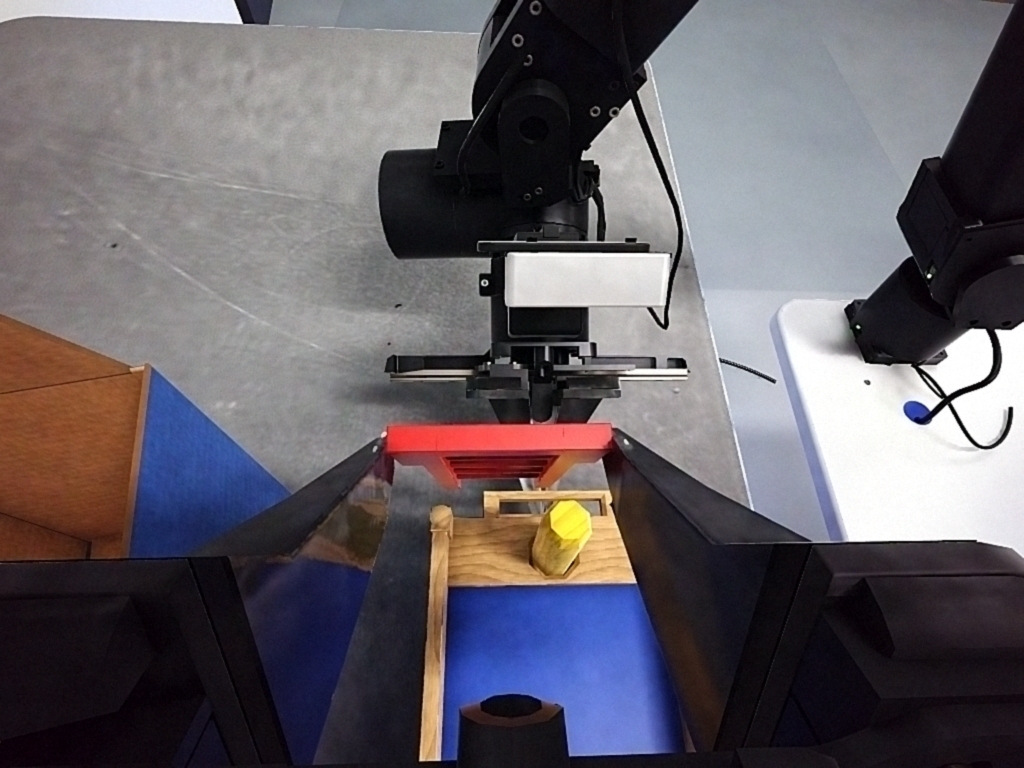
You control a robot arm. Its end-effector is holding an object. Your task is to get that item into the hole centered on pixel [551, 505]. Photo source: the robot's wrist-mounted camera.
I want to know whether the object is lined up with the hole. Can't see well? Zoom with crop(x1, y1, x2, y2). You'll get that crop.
crop(350, 260, 680, 590)
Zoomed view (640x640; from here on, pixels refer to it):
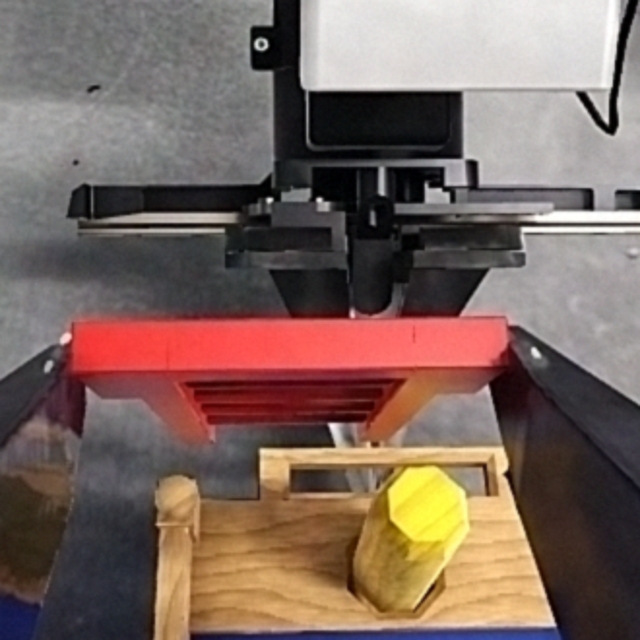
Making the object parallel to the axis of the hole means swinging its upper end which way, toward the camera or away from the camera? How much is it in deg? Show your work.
If it were straight, the object would be seen about 19° from end-on
It's seen about 6° from end-on
Its upper end leans 19 - 6 = 13° toward the camera, so its bottom points away from the camera
So: Away, 13 deg
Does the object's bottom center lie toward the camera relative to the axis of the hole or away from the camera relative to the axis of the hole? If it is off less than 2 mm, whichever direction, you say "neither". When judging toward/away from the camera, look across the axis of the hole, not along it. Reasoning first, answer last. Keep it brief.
Bottom at (285, 429), hole at (390, 476)
Gap along the axis ≈ 10.9 mm
Pushed straight in, it lands at (285, 444)
Its miss has a component of 11.6 px away from the camera
Scale that way ≈ 4.1 px/mm
Offset = 11.6 / 4.1 = 2.8 mm
So: Away
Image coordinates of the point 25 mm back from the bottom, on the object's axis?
(286, 416)
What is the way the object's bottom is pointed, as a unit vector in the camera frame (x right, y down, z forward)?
[-0.04, 0.30, 0.95]
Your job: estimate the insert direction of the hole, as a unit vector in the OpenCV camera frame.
[-0.03, 0.50, 0.87]
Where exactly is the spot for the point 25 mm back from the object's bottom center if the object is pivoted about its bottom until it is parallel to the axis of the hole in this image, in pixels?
(286, 389)
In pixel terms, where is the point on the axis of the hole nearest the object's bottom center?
(394, 462)
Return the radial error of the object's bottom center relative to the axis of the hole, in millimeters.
25.9 mm
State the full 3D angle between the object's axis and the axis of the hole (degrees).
13 deg
